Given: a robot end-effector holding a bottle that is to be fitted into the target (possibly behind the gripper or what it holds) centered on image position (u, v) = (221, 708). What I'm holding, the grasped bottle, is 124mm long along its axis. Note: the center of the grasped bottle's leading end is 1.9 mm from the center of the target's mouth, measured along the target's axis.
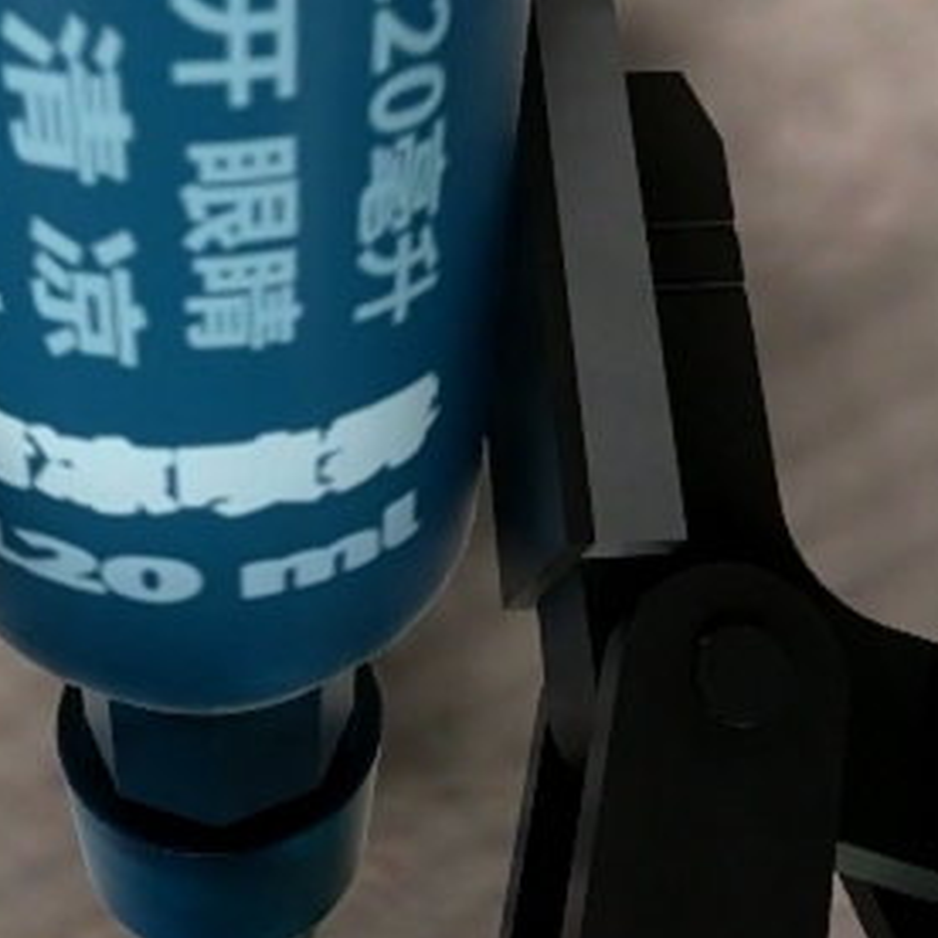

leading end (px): [220, 710]
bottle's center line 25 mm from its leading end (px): [210, 498]
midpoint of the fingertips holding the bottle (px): [198, 120]
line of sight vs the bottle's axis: 37°
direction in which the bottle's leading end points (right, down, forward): [-0.03, 0.80, 0.60]
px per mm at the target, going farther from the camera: 9.5
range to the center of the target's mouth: 13.2 cm
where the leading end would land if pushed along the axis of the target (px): [221, 724]
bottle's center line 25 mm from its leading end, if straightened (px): [211, 496]
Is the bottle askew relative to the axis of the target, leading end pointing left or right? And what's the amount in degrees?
0°
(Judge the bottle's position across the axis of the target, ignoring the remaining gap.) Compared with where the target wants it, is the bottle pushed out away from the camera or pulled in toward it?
Pulled in
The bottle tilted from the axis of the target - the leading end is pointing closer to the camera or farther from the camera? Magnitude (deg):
0°
